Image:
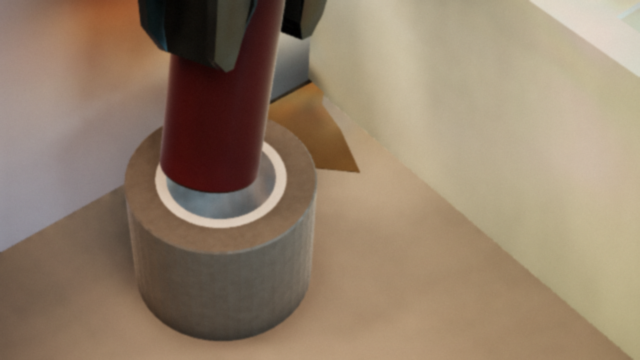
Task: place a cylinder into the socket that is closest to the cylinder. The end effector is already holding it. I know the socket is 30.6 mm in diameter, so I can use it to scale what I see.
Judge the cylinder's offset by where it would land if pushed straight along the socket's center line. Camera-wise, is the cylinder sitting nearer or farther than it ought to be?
nearer
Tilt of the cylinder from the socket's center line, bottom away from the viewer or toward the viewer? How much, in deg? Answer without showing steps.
toward, 17°
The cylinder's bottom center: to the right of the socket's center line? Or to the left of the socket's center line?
left
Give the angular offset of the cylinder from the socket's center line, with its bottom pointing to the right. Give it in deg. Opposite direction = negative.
-8
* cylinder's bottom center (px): (209, 167)
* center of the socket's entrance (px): (221, 176)
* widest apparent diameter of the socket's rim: 110 px
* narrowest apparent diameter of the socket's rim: 81 px
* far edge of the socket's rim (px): (219, 137)
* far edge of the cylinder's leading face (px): (206, 143)
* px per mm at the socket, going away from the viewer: 2.7
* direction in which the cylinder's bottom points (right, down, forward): [-0.16, 0.85, 0.50]
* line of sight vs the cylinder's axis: 59°
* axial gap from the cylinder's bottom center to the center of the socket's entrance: 7.9 mm
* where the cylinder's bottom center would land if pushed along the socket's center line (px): (210, 187)
